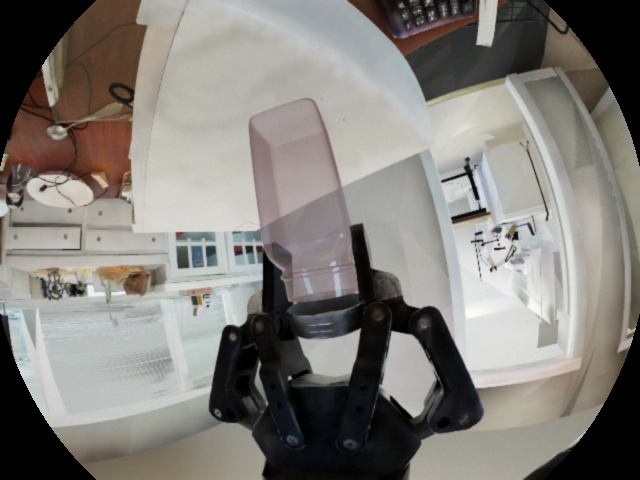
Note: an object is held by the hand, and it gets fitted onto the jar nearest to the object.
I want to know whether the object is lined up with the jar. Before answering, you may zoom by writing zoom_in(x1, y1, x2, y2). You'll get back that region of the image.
zoom_in(250, 260, 390, 400)
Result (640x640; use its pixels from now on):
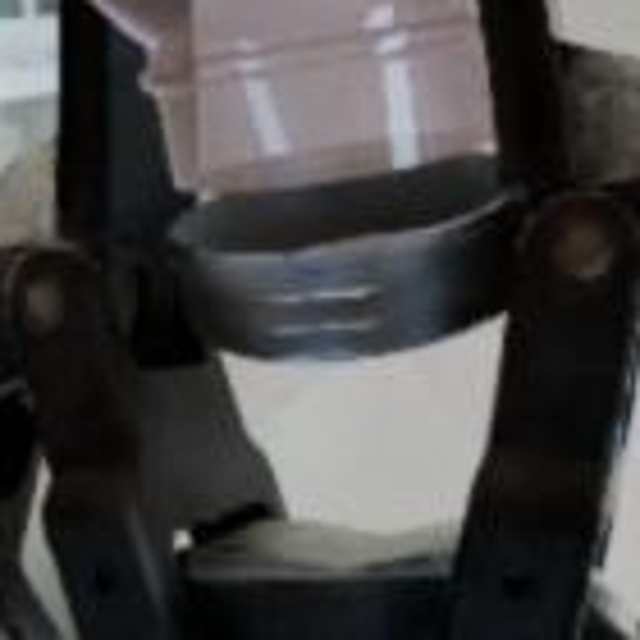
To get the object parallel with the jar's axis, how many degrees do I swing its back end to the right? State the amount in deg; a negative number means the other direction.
-0.6
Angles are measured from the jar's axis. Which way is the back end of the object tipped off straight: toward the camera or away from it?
The back end is tipped away from the camera.
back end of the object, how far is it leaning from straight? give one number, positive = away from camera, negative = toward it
+4.9°
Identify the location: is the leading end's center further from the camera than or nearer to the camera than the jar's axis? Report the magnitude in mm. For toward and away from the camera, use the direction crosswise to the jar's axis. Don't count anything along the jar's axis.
Hard to tell from this view: probably between 8.0 mm nearer and 12.0 mm further. I'd look again from closer, or from another side.
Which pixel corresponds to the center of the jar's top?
(338, 160)
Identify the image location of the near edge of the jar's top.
(341, 181)
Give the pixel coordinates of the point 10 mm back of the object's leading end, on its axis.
(360, 278)
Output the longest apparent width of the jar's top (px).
329 px
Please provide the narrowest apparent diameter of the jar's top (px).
37 px
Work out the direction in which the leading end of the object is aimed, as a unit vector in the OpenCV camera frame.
[-0.17, -0.98, 0.05]
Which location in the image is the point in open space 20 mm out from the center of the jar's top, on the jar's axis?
(365, 327)
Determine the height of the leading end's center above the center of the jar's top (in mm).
4.6 mm
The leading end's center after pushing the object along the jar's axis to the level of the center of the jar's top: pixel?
(339, 158)
